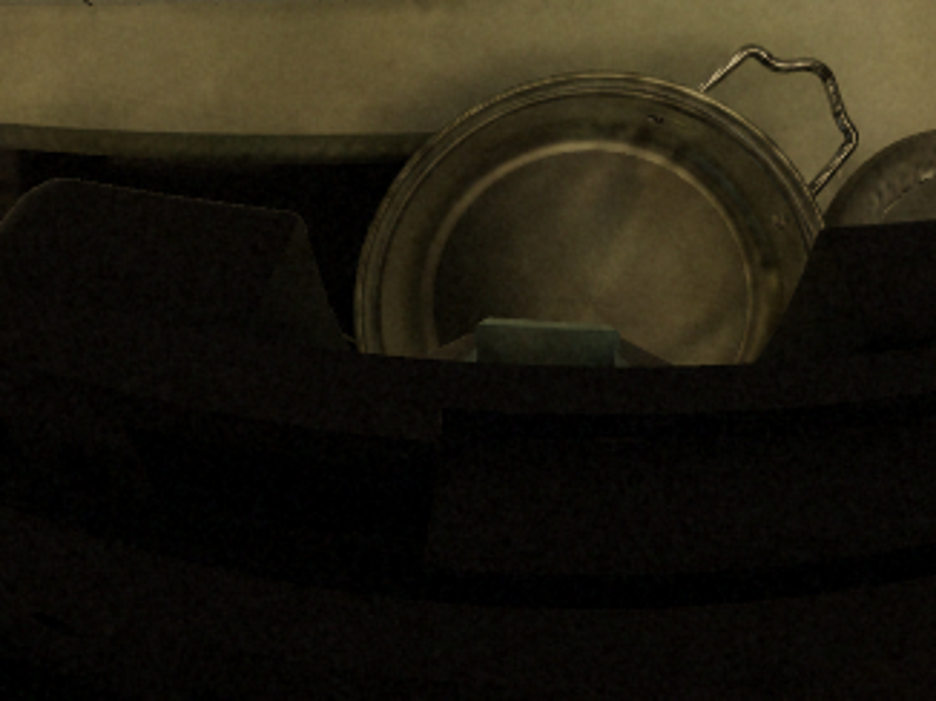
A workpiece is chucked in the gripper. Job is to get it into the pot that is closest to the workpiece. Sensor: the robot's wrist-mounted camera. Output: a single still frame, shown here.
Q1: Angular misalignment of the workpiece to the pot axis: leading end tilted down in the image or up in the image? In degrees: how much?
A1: Unclear from this view: somewhere between 30 degrees up and 44 degrees down. A closer look or another angle would help.

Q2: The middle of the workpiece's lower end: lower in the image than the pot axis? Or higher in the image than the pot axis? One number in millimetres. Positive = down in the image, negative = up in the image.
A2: 14

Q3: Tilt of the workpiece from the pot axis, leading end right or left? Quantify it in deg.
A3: Can't tell exactly from this view: somewhere between 33 degrees left and 41 degrees right. A closer look or another angle would help.

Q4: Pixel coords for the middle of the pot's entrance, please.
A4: [601, 306]

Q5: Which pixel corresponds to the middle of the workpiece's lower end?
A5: [544, 379]

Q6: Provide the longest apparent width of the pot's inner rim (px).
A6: 468 px

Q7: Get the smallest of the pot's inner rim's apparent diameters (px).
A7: 445 px

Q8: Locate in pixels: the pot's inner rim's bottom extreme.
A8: [602, 529]

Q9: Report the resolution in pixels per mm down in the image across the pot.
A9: 4.8

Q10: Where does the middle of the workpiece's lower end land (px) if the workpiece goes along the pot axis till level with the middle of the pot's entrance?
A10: [544, 374]

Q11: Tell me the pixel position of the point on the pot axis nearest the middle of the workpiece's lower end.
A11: [604, 308]
